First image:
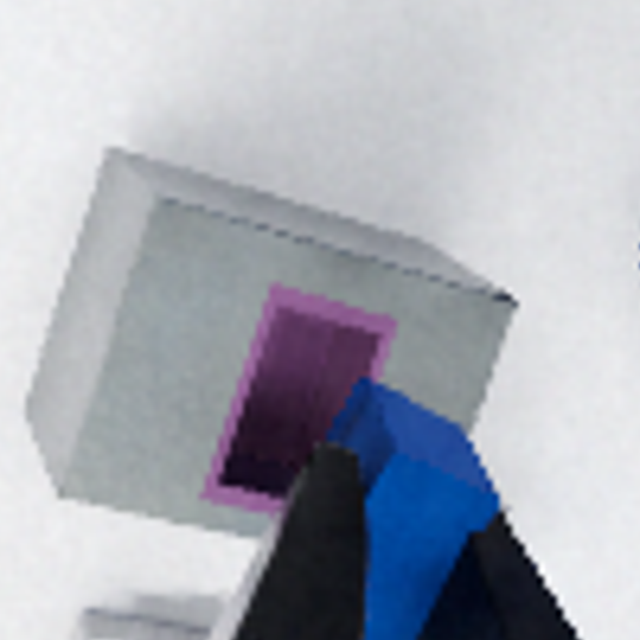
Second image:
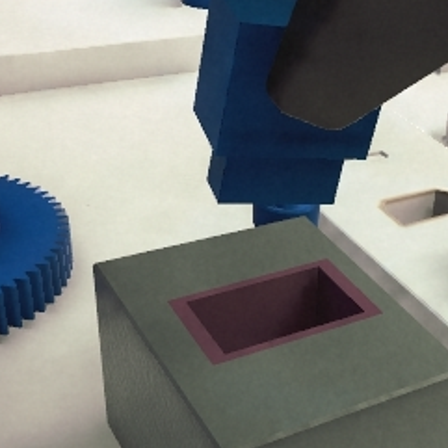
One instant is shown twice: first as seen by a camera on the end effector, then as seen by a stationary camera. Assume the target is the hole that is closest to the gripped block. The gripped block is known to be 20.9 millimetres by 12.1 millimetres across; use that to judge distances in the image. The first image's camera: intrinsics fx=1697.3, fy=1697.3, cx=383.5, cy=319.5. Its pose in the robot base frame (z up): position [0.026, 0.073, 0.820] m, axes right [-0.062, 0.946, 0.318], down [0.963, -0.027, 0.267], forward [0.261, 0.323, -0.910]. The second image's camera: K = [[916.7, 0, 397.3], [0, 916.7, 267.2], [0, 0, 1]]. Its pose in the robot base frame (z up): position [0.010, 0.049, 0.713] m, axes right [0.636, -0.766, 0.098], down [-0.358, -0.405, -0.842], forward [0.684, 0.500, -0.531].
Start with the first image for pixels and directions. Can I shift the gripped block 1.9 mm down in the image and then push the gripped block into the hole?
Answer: Not yet. Swing the gripped block's back end 9.1° right and 4.3° up in the image, pivoting on its leading end. Twist it 8.4° counterclockwise, as seen from its back end. Then make that move, and guide it straight in.

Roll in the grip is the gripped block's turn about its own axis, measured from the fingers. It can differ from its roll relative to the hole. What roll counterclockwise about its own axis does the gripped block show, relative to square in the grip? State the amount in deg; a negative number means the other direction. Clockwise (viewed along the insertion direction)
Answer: -5.6
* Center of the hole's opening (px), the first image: (300, 408)
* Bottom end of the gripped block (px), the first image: (355, 451)
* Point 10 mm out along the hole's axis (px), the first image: (324, 436)
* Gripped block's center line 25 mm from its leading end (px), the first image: (393, 561)
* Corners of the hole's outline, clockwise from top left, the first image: (277, 304), (384, 334), (323, 508), (215, 483)
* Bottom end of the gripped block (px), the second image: (268, 188)
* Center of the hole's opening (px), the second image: (275, 306)
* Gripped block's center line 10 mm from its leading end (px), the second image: (283, 124)
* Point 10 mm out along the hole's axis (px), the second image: (277, 250)
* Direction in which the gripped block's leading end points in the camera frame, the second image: [-0.27, 0.80, 0.54]
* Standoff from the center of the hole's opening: 20.6 mm
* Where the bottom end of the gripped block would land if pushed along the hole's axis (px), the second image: (265, 311)
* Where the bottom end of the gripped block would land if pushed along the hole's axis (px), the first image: (303, 394)

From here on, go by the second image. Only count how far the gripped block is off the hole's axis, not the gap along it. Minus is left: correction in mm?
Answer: 1.5 mm

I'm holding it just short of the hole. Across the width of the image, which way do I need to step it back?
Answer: To the right.

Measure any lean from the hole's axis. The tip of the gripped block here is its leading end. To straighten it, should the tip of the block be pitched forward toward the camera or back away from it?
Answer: The tip should be pitched forward toward the camera.
